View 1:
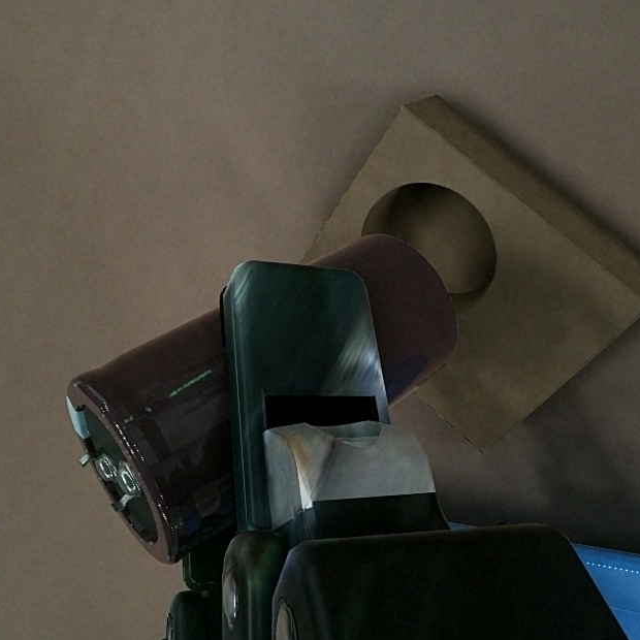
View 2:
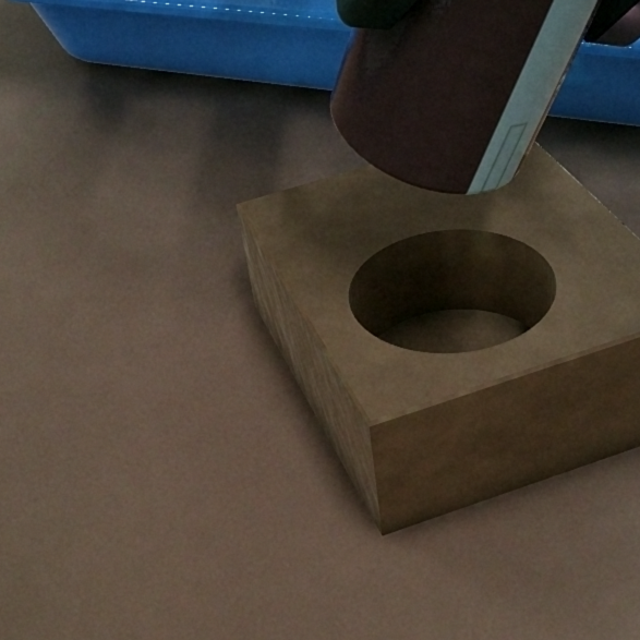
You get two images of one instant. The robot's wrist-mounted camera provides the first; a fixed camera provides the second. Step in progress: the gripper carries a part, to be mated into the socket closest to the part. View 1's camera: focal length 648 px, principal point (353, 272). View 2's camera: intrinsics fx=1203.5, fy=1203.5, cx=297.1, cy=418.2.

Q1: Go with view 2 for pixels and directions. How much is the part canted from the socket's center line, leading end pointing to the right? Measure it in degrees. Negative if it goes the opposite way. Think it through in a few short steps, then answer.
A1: Leading end at (425, 132)
20 mm back along its center line: (472, 13)
If it were straight, that would be at (417, 2)
The difference has a component of 54.8 px to the right
At about 7.34 px/mm, that's 54.8 / 7.34 = 7.5 mm
Its back end leans asin(7.5 / 20) = 22° that way, so its leading end points to the left
Final answer: -22

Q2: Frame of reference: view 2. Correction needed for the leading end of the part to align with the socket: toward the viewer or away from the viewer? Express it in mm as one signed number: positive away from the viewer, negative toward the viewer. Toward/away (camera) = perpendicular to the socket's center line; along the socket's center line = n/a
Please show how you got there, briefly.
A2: View 2: leading end at (425, 132), socket at (451, 287)
View 1: leading end at (399, 304), socket at (425, 253)
Let g be the gap along the axis, d the offset away from view 2's camera, and s the offset to the right in view 2
s ≈ -2.5 mm
In view 2 it looks 23.3 mm out along the axis: 0.81 g + 0.59 d = 23.3
In view 1 it looks 4.0 mm across the axis (down is positive): 0.97 d - 0.25 s = 4.0
Solving: g = 26.2 mm, d = 3.5 mm
Final answer: -3.5

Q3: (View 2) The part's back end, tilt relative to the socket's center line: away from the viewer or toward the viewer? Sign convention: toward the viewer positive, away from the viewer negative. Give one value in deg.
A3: +5

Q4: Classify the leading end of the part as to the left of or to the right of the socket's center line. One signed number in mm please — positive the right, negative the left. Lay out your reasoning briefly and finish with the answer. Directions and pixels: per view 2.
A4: Leading end at (425, 132), socket at (451, 287)
Gap along the axis ≈ 26.4 mm
Pushed straight in, it lands at (434, 275)
Its miss has a component of 15.8 px to the left
Scale that way ≈ 6.2 px/mm
Offset = 15.8 / 6.2 = 2.5 mm
Final answer: -2.5
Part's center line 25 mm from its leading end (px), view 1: (303, 362)
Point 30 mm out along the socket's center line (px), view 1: (373, 300)
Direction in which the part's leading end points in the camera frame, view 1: [0.72, -0.38, 0.58]
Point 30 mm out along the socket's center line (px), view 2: (442, 120)
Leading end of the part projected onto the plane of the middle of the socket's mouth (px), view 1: (441, 261)

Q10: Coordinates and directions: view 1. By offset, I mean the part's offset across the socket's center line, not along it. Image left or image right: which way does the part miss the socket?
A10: Image right

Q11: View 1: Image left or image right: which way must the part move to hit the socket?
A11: Image left

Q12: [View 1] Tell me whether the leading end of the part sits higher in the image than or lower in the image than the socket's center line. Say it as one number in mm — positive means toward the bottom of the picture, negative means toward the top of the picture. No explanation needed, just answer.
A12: +1.5

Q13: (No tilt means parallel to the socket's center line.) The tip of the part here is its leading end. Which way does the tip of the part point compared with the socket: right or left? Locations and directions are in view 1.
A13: Right

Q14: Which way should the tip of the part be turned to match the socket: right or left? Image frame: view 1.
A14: Left
